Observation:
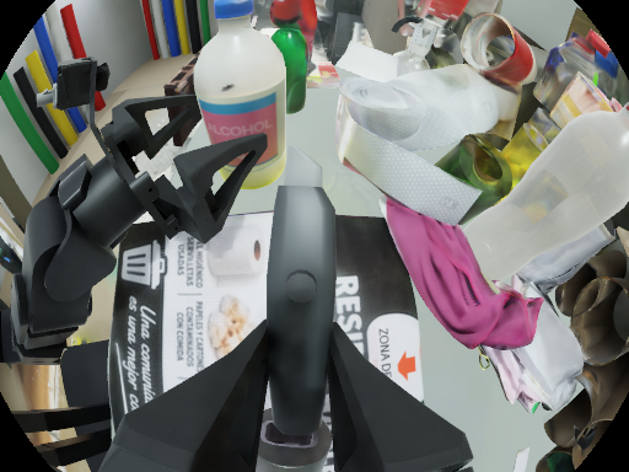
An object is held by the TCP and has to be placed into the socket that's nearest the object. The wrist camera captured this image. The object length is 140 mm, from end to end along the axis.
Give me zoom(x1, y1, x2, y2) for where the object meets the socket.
zoom(210, 252, 430, 472)
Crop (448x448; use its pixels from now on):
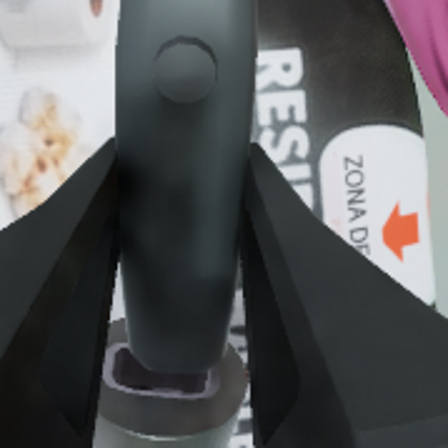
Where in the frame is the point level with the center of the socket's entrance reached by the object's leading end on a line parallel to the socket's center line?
(176, 365)
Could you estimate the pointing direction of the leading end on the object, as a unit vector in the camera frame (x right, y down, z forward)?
[-0.05, 0.99, 0.09]
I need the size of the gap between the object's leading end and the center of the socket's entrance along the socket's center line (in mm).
2.4 mm
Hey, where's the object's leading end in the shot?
(177, 360)
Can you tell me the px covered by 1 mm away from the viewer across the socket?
2.7
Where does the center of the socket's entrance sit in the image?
(161, 370)
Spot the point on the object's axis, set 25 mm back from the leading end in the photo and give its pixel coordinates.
(178, 299)
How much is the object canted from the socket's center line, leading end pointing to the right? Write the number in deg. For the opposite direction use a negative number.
5
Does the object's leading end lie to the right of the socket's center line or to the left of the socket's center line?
Right
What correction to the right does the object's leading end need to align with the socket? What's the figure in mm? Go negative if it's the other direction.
-3.7
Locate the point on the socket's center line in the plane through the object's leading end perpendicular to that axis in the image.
(162, 365)
